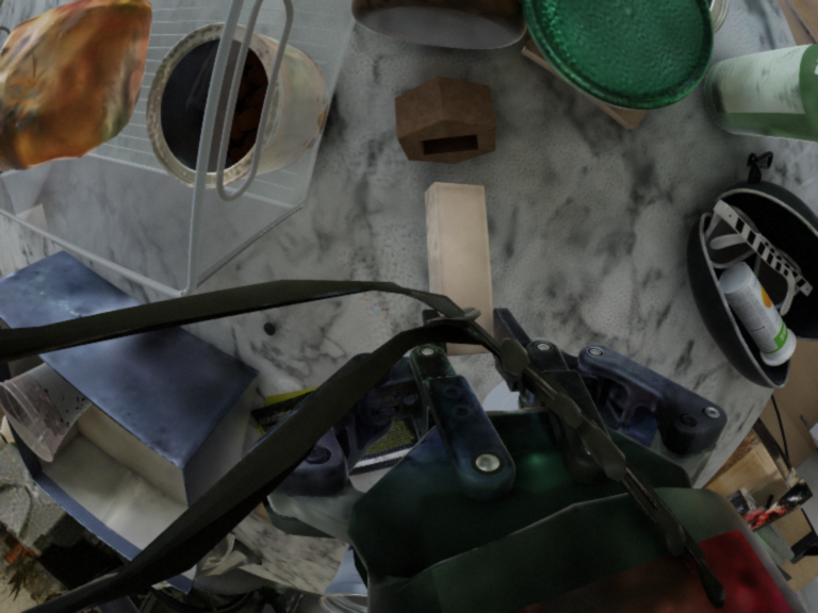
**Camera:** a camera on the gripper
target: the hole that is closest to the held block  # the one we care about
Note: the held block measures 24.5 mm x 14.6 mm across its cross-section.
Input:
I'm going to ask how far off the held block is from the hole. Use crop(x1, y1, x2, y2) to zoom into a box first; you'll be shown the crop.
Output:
crop(240, 110, 580, 450)
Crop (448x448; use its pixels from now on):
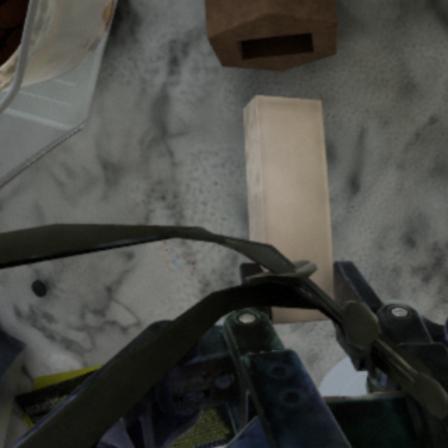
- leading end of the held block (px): [281, 104]
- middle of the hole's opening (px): [275, 46]
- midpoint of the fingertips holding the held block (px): [295, 287]
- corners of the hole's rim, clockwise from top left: [234, 41], [312, 32], [313, 52], [242, 59]
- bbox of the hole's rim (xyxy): [234, 32, 313, 59]
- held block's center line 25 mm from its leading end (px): [286, 172]
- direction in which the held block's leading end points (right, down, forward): [-0.04, -1.00, 0.04]
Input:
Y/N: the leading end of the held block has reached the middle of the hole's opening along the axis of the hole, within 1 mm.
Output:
no
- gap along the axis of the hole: 21.3 mm
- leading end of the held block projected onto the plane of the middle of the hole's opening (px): [276, 50]
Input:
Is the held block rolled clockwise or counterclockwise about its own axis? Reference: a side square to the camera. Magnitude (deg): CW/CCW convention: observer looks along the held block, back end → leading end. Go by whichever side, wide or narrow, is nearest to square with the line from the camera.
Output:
23° clockwise
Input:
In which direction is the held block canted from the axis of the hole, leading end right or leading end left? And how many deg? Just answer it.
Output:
1° right
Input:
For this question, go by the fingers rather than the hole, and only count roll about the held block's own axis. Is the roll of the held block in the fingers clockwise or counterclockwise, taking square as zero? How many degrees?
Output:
13° clockwise
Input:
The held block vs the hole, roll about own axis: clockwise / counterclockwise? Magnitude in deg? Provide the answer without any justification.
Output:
26° clockwise
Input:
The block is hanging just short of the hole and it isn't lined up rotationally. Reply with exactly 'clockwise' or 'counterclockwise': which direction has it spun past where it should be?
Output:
clockwise
